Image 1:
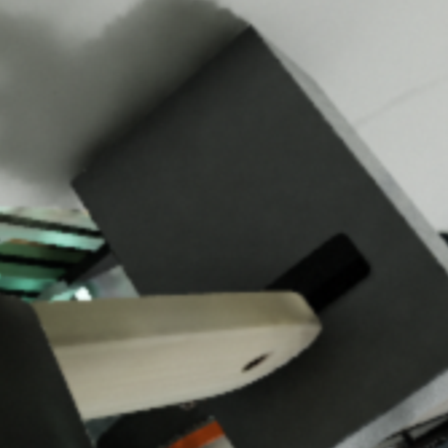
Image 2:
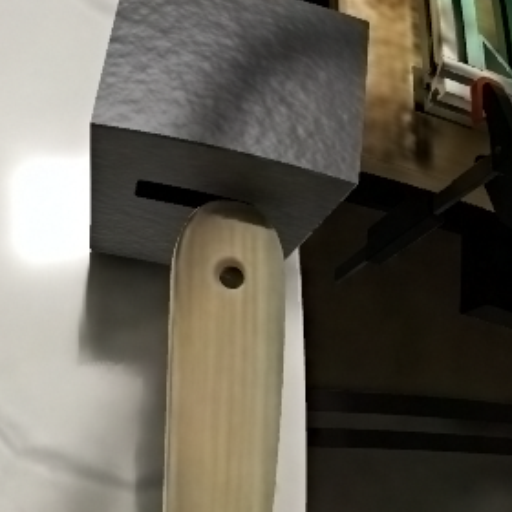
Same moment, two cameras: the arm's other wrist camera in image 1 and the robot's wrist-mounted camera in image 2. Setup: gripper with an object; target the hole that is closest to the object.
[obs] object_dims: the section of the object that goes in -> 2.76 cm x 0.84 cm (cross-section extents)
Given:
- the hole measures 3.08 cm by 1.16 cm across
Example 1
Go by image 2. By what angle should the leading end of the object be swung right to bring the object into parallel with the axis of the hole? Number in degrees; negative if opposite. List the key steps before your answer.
Leading end at [230, 204]
50 mm back along its center line: [221, 396]
If it were straight, that would be at [199, 393]
The difference has a component of 22.4 px right
At about 4.2 px/mm, that's 22.4 / 4.2 = 5.3 mm
Its tail end leans asin(5.3 / 50) = 6° that way, so its leading end points left
=> 6
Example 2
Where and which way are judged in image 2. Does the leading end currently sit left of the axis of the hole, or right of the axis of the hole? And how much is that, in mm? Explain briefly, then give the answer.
Leading end at [230, 204], hole at [193, 199]
Gap along the axis ≈ 2.5 mm
Pushed straight in, it lands at [232, 196]
Its miss has a component of 37.1 px right
Scale that way ≈ 3.97 px/mm
Offset = 37.1 / 3.97 = 9.3 mm
=> right, 9.3 mm
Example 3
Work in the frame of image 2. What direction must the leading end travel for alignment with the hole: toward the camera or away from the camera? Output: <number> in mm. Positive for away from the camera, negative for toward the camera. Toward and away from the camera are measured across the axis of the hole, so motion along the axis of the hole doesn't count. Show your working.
Image 2: leading end at [230, 204], hole at [193, 199]
Image 1: leading end at [285, 341], hole at [301, 292]
Let g be the gap along the axis, d the offset away from image 2's camera, and s the offset to the right in image 2
s ≈ 9.4 mm
In image 2 it looks -0.4 mm out along the axis: 0.91 g + 0.41 d - 0.01 s = -0.4
In image 1 it looks 1.0 mm out along the axis: 0.31 g + 0.78 d + 0.54 s = 1.0
Solving: g = 2.5 mm, d = -6.2 mm
=> 6.2
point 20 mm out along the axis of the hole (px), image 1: [271, 284]
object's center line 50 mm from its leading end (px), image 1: [169, 350]
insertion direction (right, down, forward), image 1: [0.49, 0.16, 0.86]
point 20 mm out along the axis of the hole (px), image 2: [182, 268]
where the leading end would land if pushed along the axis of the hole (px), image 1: [289, 341]
